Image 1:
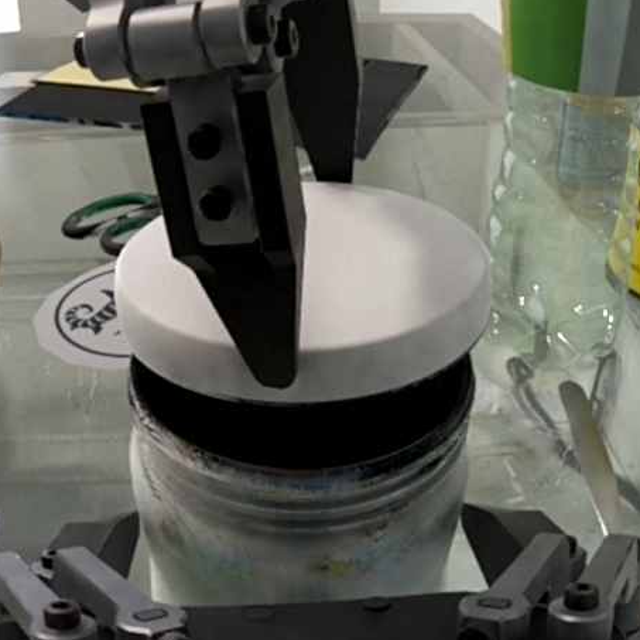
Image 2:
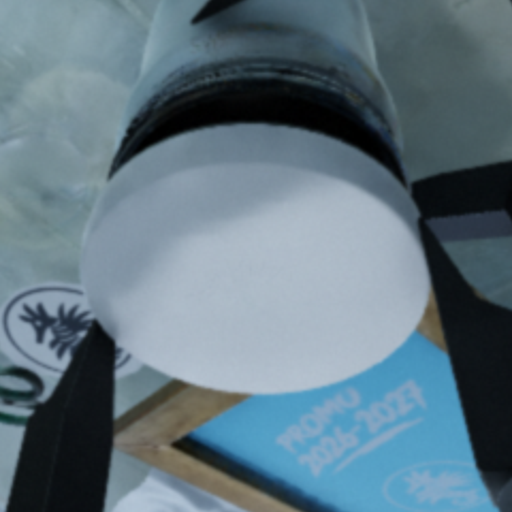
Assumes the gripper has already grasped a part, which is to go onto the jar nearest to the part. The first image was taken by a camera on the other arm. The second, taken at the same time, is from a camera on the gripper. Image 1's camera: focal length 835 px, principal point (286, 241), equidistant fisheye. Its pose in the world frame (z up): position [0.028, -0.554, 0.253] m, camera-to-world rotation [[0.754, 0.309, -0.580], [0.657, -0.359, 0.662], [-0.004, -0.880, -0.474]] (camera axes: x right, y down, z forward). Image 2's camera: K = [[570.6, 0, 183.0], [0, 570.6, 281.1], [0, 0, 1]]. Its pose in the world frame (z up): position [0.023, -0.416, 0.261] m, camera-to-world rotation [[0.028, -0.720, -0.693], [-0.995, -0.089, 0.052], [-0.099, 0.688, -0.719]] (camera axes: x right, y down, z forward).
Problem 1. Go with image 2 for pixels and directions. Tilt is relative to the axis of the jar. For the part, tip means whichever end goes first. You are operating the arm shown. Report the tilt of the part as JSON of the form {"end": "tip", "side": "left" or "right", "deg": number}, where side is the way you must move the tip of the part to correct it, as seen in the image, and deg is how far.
{"end": "tip", "side": "left", "deg": 2}
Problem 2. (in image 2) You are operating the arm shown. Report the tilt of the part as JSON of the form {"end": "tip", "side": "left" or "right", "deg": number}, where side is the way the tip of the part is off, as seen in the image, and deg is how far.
{"end": "tip", "side": "right", "deg": 2}
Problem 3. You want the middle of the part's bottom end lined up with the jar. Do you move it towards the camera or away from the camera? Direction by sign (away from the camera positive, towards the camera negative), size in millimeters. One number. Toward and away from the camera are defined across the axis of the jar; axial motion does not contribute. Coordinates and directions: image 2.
0
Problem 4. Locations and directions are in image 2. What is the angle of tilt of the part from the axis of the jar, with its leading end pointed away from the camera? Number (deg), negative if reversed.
-3
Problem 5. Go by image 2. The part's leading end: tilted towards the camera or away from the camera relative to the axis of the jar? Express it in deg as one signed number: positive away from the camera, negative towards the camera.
-3
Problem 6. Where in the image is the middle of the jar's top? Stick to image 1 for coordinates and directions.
(301, 353)
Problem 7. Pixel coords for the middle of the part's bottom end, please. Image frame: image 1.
(303, 296)
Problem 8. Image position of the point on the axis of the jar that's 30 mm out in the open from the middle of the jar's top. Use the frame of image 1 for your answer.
(301, 245)
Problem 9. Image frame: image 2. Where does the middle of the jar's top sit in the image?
(252, 229)
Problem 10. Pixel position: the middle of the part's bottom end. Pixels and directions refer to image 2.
(249, 267)
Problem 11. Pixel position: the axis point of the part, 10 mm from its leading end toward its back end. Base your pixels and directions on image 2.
(248, 295)
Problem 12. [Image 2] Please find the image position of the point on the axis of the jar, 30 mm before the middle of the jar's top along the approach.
(251, 305)
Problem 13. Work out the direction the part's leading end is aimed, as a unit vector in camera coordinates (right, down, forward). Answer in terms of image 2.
[0.12, -0.73, 0.68]
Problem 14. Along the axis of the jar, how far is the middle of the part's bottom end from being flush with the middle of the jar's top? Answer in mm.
16 mm
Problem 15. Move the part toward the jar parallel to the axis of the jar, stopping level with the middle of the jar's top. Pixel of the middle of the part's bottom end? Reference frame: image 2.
(250, 229)
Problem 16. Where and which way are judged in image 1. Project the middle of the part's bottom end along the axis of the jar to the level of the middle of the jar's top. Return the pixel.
(303, 351)
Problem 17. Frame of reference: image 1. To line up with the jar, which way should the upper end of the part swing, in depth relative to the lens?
Toward the lens
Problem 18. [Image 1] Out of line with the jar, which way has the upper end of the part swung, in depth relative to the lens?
Away from the lens
